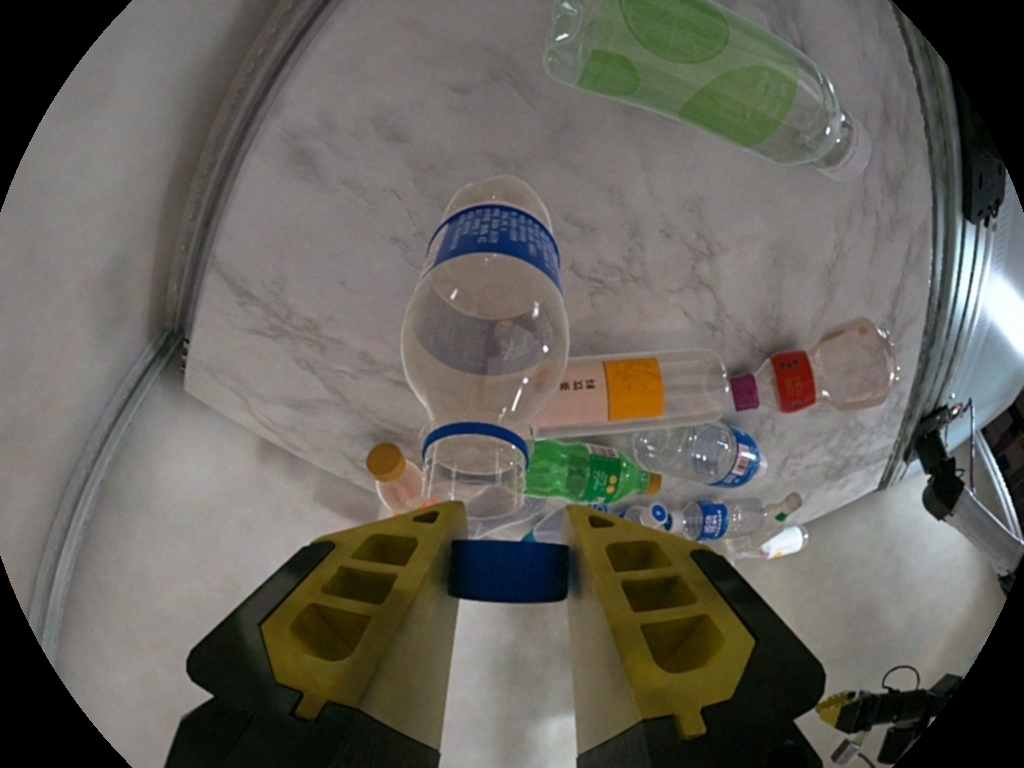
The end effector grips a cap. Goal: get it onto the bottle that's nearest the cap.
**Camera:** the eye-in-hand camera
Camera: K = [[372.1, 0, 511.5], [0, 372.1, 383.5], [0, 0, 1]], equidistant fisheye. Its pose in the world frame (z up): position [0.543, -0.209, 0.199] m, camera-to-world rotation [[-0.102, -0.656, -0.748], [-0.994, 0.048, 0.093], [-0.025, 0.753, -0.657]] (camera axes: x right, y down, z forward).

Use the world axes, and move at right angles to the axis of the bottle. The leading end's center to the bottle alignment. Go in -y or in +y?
+y
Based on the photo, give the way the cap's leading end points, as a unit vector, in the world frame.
[0.19, -0.03, -0.98]
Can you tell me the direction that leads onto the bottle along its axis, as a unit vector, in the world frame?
[0.00, 0.00, -1.00]
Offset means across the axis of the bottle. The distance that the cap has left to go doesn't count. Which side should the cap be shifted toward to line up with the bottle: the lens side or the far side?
the far side
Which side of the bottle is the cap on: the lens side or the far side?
the lens side
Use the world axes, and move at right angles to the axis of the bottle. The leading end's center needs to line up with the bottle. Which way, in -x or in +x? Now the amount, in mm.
0.4 mm +x
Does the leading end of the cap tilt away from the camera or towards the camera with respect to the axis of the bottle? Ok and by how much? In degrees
11.4 degrees towards
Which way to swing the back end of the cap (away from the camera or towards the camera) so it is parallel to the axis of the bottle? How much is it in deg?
11.4 degrees towards
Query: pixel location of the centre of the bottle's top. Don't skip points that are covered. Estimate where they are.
(472, 502)
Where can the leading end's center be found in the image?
(508, 546)
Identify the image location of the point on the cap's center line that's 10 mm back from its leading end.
(506, 588)
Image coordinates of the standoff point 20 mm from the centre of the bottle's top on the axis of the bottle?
(466, 582)
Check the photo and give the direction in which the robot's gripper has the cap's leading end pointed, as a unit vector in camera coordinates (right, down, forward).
[0.04, -0.87, 0.50]
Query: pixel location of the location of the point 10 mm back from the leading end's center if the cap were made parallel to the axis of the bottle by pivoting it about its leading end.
(506, 588)
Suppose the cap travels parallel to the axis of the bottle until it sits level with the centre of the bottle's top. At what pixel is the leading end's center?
(509, 503)
